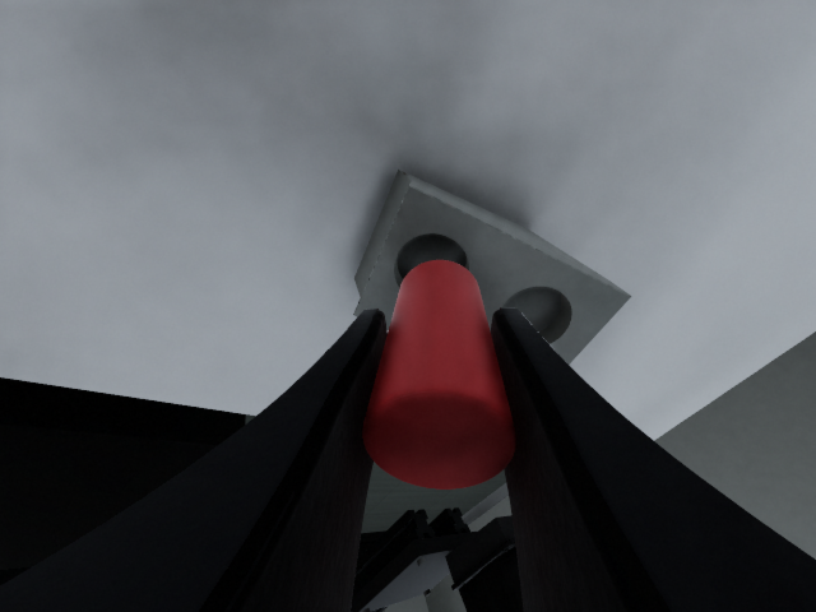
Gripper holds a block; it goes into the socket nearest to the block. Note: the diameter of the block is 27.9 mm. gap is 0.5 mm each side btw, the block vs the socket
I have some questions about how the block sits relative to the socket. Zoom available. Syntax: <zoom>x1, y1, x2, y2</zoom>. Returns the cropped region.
<zoom>300, 180, 600, 480</zoom>
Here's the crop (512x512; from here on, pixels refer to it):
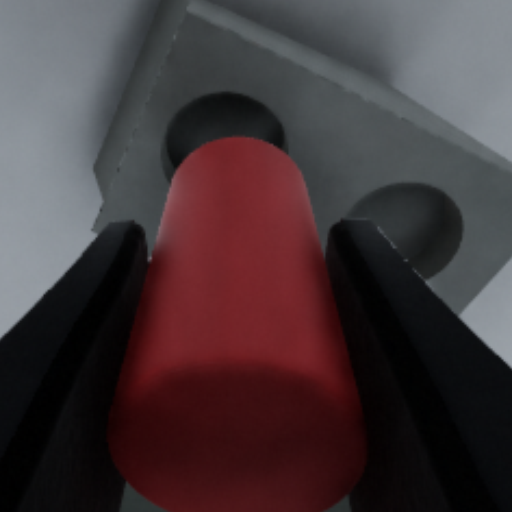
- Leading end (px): x=237, y=200
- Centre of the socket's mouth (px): x=223, y=156
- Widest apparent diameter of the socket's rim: 128 px
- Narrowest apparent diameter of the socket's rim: 120 px
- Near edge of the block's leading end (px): x=236, y=135
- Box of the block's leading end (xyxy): [169, 135, 306, 257]
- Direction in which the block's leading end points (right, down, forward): [0.10, -0.48, 0.87]
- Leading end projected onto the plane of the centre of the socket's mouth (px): x=236, y=173

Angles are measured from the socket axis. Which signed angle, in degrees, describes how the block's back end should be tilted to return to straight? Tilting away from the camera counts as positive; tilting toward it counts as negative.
-2°

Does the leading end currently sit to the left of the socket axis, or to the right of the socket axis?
Right

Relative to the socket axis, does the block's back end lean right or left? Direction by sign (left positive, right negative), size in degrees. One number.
1

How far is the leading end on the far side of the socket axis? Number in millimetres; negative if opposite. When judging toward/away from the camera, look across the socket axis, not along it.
4.2

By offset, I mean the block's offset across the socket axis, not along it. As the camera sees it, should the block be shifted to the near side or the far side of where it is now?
the near side
